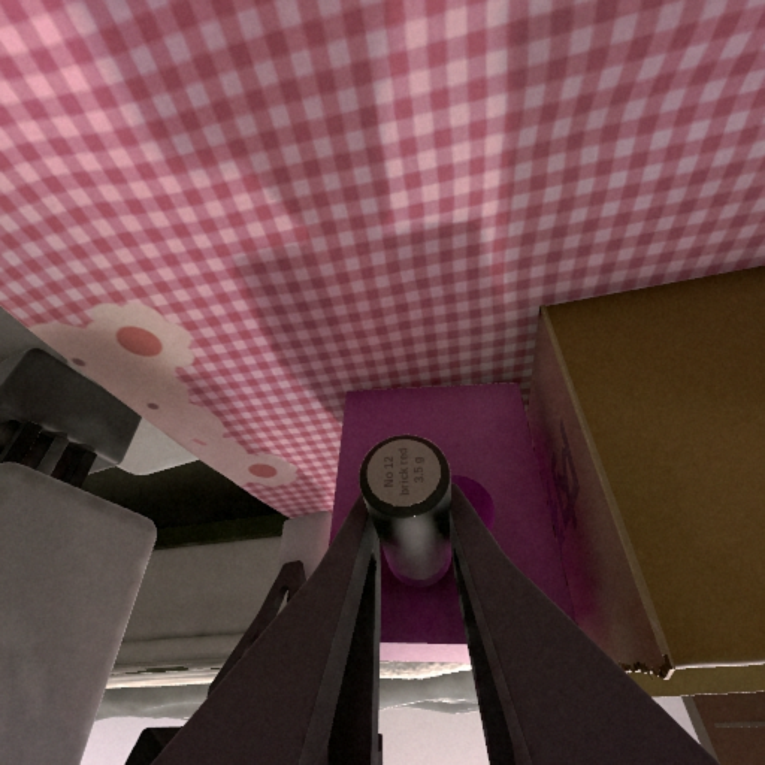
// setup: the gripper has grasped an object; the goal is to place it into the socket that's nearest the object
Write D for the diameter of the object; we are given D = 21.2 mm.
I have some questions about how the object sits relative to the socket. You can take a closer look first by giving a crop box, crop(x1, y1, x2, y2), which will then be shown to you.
crop(290, 390, 600, 700)
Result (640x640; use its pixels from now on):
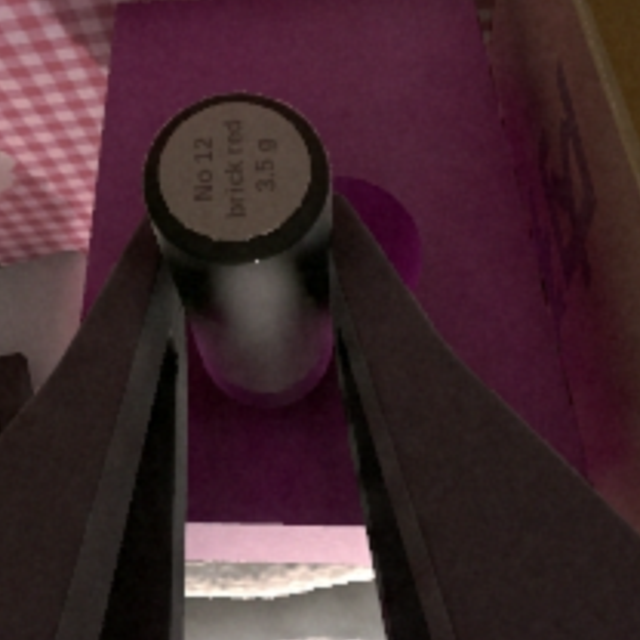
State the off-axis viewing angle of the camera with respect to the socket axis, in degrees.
23
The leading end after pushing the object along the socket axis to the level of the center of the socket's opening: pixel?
[265, 338]
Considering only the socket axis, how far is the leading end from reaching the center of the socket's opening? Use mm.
2 mm
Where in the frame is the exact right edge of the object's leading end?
[332, 336]
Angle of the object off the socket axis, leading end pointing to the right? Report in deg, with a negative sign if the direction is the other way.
1
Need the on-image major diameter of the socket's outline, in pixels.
158
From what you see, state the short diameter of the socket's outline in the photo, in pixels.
145
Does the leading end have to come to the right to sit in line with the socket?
yes
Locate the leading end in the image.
[265, 334]
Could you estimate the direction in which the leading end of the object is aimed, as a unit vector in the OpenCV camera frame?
[0.13, 0.66, 0.74]
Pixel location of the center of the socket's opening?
[343, 246]
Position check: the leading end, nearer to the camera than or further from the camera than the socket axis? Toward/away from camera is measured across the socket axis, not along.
nearer
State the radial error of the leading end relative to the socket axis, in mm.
20
